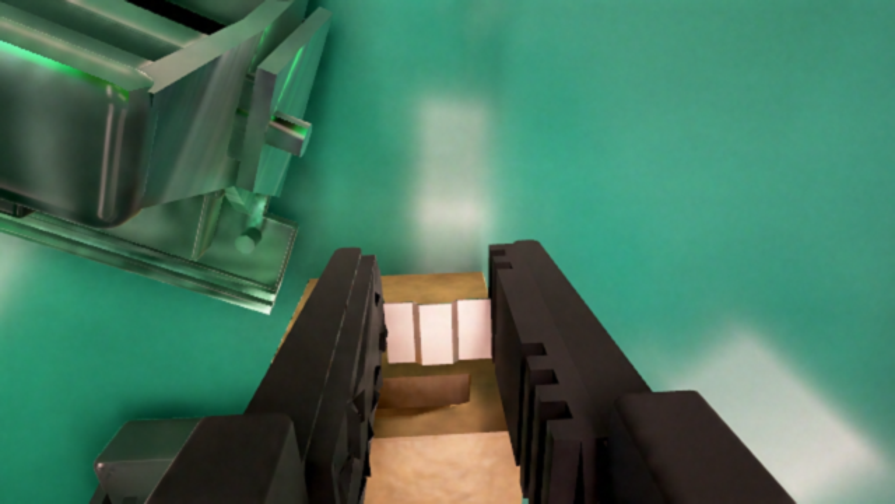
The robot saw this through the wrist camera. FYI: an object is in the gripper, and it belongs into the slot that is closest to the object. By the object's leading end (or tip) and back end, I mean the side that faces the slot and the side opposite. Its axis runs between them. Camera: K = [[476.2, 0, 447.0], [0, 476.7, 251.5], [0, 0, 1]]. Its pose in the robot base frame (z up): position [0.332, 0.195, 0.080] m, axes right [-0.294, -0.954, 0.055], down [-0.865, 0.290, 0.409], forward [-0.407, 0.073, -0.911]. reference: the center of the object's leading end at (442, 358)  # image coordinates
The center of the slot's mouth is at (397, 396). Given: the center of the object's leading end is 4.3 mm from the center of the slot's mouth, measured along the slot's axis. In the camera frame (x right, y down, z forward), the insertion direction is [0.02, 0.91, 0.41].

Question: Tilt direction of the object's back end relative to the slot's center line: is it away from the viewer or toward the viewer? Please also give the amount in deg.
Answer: Away, 2°
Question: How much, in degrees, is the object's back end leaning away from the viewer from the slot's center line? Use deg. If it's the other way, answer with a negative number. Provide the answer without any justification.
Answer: +2
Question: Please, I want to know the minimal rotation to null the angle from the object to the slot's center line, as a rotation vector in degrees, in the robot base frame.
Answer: [-1, -2, 0]
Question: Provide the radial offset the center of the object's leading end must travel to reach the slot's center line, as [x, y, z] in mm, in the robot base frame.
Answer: [1.9, 6.7, 3.0]
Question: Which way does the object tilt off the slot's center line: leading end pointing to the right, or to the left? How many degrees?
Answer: 0°
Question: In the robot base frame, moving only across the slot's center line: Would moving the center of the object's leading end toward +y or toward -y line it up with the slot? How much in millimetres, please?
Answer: +y, 6.7 mm
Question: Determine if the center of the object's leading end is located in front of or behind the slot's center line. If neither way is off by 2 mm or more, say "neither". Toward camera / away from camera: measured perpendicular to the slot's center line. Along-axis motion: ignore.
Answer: Behind
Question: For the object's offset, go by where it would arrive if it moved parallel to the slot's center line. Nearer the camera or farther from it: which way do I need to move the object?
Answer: Nearer the camera.
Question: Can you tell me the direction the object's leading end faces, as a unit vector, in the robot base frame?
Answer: [-0.96, 0.27, 0.03]
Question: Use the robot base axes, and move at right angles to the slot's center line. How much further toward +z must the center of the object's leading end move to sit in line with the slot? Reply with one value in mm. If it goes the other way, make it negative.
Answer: +3.0
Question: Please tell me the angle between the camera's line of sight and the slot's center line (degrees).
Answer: 49°
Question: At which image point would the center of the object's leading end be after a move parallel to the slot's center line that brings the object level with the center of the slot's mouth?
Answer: (442, 380)
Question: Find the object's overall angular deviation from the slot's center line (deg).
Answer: 2°
